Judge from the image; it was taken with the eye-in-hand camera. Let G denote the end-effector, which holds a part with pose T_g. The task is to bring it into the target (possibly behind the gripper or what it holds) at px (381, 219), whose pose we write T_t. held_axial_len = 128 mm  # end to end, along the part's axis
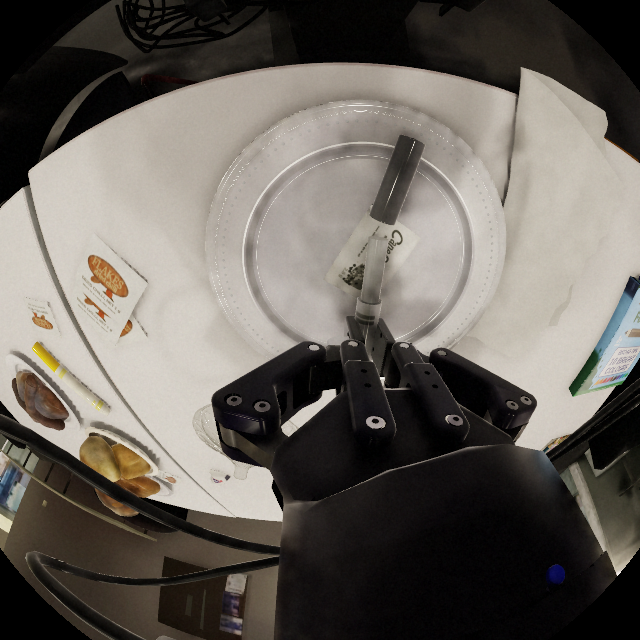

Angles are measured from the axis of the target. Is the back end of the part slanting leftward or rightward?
It slants rightward.
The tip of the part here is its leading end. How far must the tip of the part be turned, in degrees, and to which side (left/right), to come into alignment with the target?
14 degrees, right
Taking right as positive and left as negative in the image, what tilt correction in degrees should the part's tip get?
14°
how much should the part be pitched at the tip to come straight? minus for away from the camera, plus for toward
+5°
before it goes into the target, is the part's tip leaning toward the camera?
no
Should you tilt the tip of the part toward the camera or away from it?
toward
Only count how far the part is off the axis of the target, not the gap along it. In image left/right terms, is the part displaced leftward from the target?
No
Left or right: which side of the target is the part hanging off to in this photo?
right
